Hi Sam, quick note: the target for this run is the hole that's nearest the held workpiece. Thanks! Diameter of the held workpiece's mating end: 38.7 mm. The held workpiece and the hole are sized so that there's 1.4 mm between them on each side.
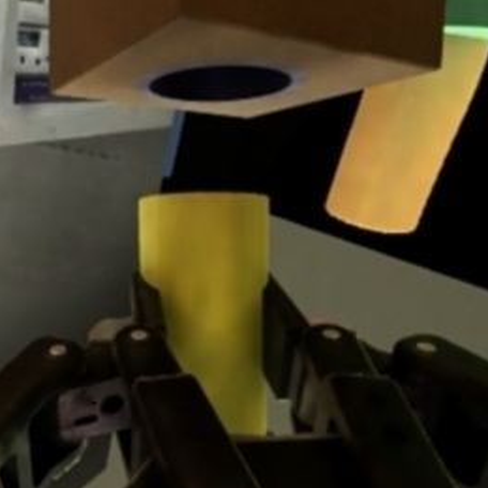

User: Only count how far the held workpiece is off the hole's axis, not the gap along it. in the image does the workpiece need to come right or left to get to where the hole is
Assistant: right

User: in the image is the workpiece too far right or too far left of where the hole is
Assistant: too far left

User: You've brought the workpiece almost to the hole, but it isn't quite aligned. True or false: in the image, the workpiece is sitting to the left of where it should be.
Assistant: True

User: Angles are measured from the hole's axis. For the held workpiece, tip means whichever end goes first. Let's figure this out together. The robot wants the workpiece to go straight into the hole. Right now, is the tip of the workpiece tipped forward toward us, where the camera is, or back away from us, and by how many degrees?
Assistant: Back away from us, 3 degrees.
